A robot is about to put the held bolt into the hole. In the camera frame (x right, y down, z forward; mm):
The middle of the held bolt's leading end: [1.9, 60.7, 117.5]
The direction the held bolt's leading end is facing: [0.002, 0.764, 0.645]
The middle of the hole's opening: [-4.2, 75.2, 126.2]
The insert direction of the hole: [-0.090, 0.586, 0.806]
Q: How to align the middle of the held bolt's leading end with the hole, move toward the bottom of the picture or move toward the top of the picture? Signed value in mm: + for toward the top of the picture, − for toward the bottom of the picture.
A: -6.6
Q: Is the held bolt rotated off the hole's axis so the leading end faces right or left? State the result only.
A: Right
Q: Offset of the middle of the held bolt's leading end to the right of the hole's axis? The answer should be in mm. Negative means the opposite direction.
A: 4.7
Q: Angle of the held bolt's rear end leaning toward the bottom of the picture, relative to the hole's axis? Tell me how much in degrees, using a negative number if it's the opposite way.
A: -14
